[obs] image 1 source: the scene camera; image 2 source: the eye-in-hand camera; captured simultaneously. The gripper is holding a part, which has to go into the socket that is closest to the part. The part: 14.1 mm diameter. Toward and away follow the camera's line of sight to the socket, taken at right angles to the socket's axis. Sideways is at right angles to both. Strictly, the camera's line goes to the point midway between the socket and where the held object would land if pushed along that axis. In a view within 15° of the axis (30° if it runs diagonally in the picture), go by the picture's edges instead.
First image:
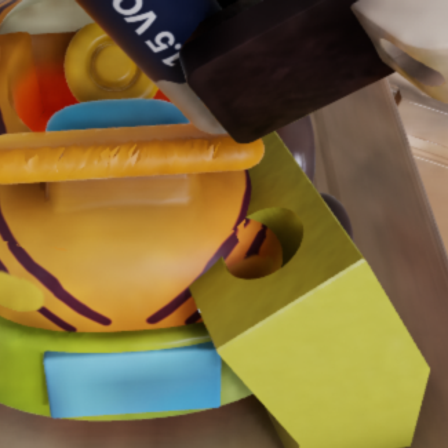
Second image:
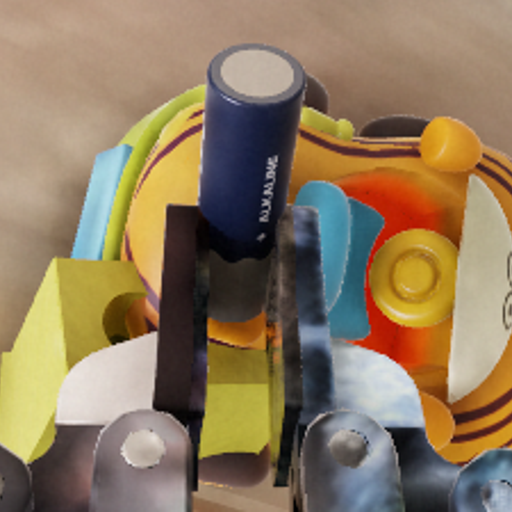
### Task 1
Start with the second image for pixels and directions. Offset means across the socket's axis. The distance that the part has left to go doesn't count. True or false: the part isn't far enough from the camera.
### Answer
True
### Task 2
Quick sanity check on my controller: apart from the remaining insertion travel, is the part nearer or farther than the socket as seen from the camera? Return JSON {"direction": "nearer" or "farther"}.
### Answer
{"direction": "nearer"}
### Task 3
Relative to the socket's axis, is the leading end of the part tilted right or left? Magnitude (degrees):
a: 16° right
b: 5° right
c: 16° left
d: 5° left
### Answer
a
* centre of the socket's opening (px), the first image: (261, 242)
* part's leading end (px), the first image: (230, 98)
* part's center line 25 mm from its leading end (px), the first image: (156, 10)
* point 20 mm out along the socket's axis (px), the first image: (208, 167)
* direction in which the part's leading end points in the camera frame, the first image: [0.47, 0.29, 0.83]
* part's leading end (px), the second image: (230, 295)
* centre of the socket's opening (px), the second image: (141, 325)
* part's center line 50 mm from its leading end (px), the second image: (257, 74)
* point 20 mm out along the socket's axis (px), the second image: (176, 264)
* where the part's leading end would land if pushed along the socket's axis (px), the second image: (183, 366)
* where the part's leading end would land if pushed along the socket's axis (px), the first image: (289, 191)
